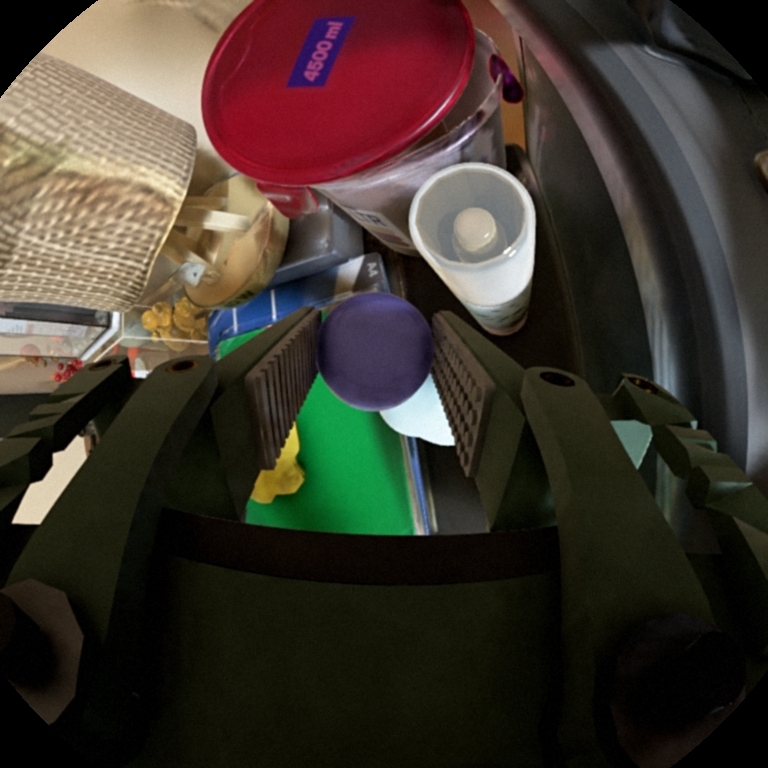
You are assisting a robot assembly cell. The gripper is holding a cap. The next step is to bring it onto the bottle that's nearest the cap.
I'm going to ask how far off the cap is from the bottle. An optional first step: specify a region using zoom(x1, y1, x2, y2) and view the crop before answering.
zoom(270, 230, 510, 470)
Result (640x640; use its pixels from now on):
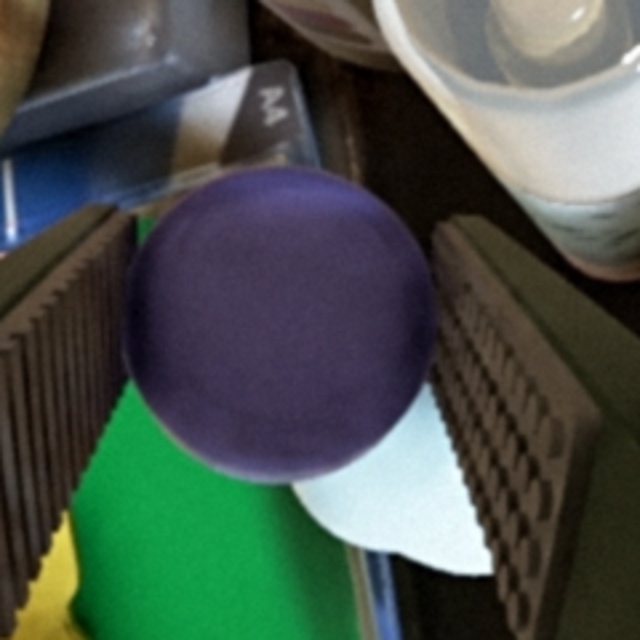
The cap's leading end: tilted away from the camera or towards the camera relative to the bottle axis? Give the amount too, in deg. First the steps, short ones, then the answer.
Leading end at (277, 337)
10 mm back along its center line: (279, 318)
If it were straight, that would be at (246, 334)
The difference has a component of 29.1 px towards the camera
At about 6.78 px/mm, that's 29.1 / 6.78 = 4.3 mm
Its back end leans asin(4.3 / 10) = 25° that way, so its leading end points away from the camera
So: away, 25 degrees
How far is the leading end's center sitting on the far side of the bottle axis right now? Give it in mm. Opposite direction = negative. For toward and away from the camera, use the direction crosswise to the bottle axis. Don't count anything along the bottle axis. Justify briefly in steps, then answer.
Leading end at (277, 337), bottle at (386, 435)
Gap along the axis ≈ 20.6 mm
Pushed straight on, it lands at (330, 342)
Its miss has a component of 53.1 px away from the camera
Scale that way ≈ 5.77 px/mm
Offset = 53.1 / 5.77 = 9.2 mm
So: 9.2
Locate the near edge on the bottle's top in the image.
(502, 434)
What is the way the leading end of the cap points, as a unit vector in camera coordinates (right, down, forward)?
[-0.04, 0.18, 0.98]
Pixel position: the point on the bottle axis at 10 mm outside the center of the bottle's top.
(366, 440)
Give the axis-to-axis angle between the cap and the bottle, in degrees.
28 degrees
